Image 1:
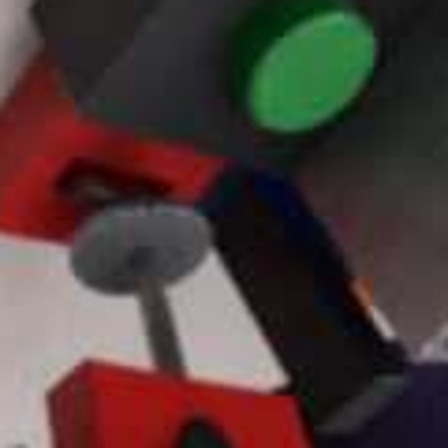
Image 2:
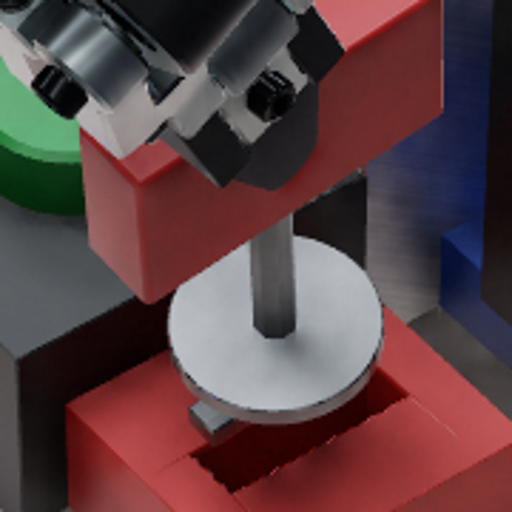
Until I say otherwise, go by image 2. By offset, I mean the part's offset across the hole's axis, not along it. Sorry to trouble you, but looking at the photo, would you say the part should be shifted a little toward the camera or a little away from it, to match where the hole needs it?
toward

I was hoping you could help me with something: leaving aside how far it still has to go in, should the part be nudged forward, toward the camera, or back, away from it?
forward

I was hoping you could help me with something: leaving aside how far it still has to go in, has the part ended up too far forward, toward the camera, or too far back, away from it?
back

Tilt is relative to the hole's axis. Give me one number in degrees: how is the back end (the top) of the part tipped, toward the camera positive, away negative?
+10°

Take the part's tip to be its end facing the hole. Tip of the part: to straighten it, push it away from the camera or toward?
Toward

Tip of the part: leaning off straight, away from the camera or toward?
Away

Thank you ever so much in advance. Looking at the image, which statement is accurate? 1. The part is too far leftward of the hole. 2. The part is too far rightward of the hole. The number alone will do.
1

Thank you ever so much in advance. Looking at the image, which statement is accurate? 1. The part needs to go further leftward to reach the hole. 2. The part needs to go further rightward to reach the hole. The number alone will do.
2

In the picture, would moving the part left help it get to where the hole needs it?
No

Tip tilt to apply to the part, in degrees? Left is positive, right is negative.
+2°

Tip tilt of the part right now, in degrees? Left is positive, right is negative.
-2°

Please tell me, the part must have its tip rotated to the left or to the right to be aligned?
To the left.

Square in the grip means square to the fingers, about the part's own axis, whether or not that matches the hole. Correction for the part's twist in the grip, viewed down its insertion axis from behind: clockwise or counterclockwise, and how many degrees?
Counterclockwise 6°
